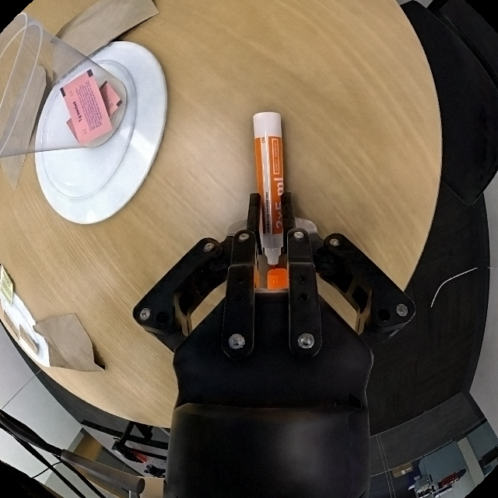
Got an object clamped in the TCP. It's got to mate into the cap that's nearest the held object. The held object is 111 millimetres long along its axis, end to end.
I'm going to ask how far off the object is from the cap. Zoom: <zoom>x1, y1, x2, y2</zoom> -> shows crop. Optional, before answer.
<zoom>230, 200, 330, 300</zoom>
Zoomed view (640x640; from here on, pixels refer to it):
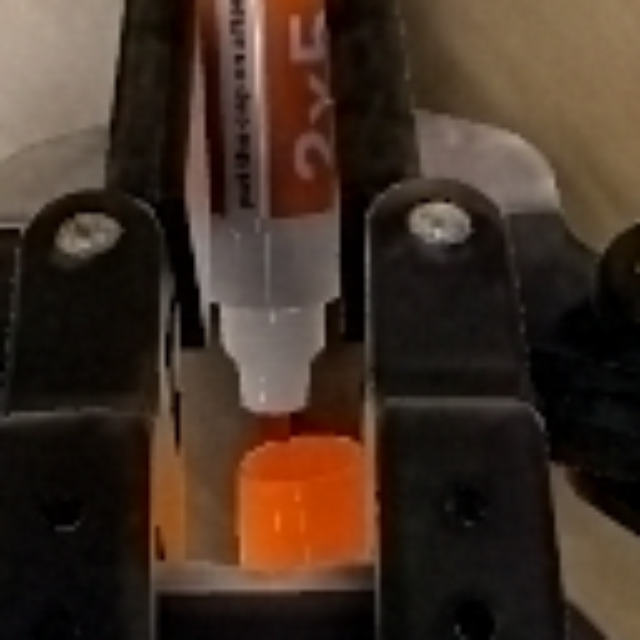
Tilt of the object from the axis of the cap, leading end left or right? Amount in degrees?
6 degrees left
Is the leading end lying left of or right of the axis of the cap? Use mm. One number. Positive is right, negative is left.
-3
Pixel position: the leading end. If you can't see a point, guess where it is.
(275, 447)
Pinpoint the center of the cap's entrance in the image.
(301, 458)
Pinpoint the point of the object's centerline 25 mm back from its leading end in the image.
(270, 238)
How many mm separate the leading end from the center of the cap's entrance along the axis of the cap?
2 mm
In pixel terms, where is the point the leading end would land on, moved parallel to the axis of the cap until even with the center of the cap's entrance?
(277, 461)
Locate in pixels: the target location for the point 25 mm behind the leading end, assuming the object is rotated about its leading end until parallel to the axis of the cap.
(245, 240)
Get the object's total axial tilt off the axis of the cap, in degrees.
6
